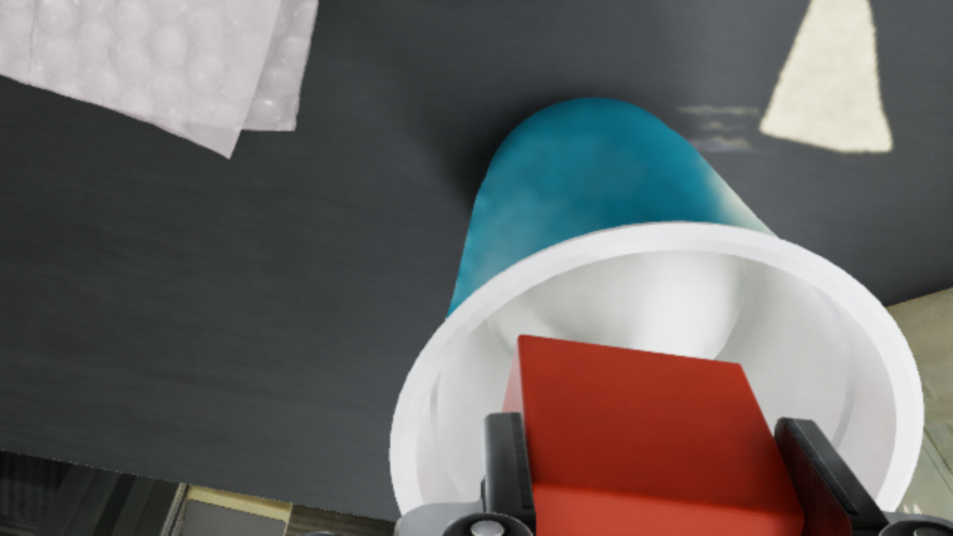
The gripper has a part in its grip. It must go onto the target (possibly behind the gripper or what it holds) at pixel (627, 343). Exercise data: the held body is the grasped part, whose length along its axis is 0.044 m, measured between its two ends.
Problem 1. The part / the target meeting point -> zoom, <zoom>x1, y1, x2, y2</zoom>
<zoom>480, 176, 840, 536</zoom>
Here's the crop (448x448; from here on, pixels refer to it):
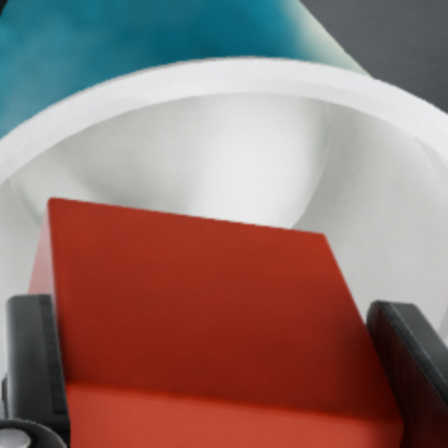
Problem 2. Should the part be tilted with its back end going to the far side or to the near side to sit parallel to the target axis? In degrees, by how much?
far side, 1.2°
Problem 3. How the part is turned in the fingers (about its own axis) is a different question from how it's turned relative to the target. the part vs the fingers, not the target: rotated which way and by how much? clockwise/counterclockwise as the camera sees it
clockwise, 7.5°
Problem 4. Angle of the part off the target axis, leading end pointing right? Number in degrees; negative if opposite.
-0.3
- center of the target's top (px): [184, 209]
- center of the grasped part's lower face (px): [157, 326]
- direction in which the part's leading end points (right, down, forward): [-0.01, -0.46, 0.89]
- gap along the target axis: 32 mm
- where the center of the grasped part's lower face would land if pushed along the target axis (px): [136, 217]
